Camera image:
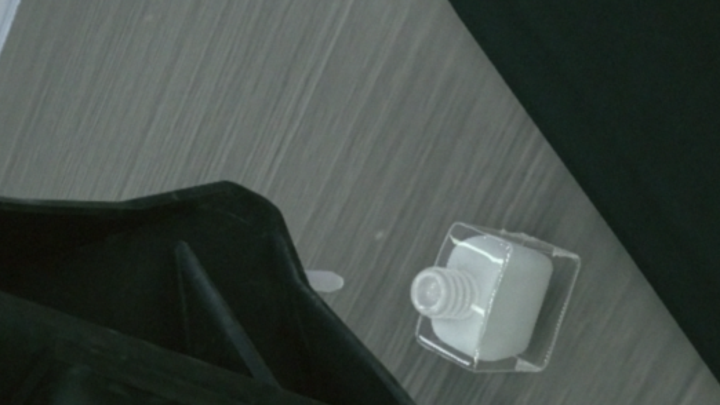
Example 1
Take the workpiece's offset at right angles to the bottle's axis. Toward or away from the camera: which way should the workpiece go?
Toward the camera
